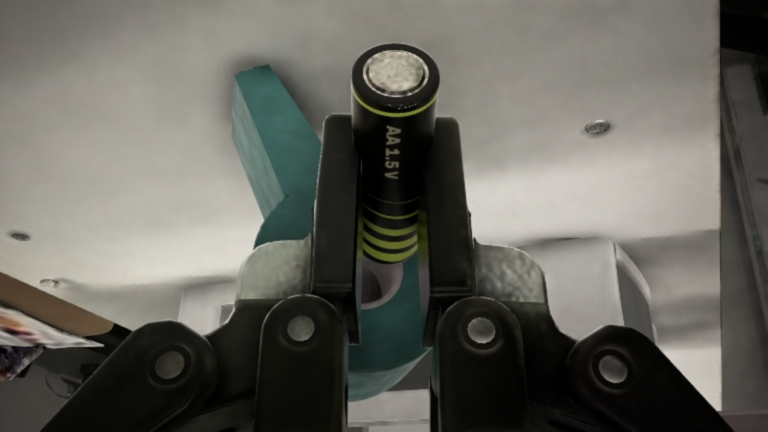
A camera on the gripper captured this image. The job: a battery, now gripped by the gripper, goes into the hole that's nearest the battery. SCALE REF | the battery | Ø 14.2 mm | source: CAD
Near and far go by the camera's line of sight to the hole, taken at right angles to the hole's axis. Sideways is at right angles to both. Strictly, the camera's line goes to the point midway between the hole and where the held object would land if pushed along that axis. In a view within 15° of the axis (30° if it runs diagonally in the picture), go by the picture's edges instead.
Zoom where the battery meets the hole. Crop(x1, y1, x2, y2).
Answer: crop(270, 30, 600, 360)
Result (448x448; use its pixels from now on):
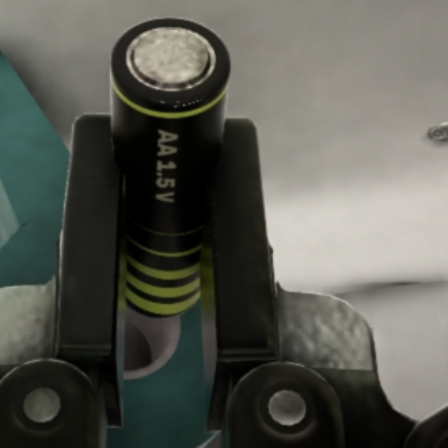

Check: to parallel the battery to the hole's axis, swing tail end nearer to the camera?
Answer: Yes

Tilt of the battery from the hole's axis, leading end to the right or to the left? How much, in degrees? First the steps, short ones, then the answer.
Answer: Leading end at (159, 285)
50 mm back along its center line: (170, 60)
If it were straight, that would be at (250, 109)
The difference has a component of 93.5 px to the left
At about 8.66 px/mm, that's 93.5 / 8.66 = 10.8 mm
Its tail end leans asin(10.8 / 50) = 12° that way, so its leading end points to the right
Final answer: 12 degrees right
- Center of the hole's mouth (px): (121, 321)
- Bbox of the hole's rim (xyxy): [69, 273, 172, 371]
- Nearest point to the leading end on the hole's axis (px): (140, 281)
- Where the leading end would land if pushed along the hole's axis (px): (139, 325)
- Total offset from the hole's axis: 3.2 mm
